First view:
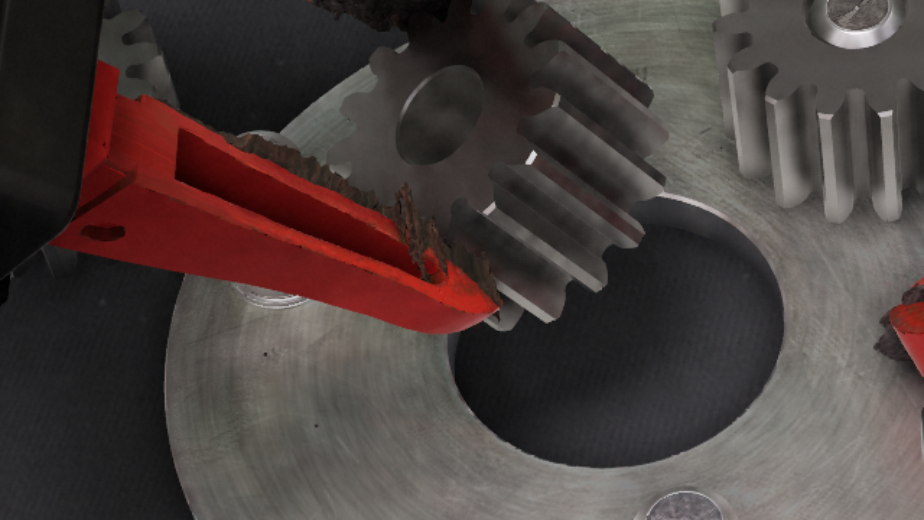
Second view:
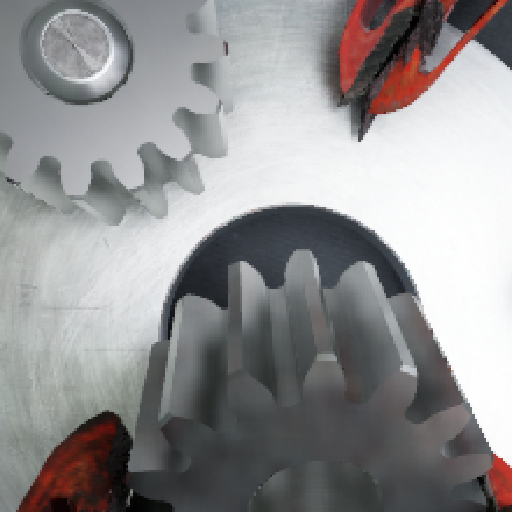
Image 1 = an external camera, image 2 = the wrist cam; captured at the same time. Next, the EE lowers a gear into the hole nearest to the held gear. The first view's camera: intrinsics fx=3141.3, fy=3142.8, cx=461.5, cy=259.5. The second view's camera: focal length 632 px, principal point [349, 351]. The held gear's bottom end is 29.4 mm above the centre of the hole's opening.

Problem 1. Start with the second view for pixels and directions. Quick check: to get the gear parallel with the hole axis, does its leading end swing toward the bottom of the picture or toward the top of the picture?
down
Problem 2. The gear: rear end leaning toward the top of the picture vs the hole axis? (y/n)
no
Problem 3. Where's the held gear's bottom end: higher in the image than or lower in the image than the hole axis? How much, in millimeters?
lower, 6 mm
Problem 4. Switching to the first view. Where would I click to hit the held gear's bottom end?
[551, 197]
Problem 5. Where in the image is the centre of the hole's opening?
[614, 324]
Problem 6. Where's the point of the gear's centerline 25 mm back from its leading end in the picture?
[440, 116]
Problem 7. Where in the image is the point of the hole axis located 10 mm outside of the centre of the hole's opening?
[606, 284]
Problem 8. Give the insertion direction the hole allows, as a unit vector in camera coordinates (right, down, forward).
[0.15, 0.61, 0.78]
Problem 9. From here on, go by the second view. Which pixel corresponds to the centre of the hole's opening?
[297, 338]
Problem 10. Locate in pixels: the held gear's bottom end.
[298, 381]
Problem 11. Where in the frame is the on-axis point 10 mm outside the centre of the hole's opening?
[300, 339]
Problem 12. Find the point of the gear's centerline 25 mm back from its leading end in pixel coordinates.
[316, 509]
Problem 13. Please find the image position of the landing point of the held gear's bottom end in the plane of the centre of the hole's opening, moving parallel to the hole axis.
[287, 367]
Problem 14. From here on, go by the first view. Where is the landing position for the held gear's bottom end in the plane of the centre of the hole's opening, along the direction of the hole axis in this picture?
[575, 320]
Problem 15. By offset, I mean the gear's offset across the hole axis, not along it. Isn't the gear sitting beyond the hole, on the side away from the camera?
Yes
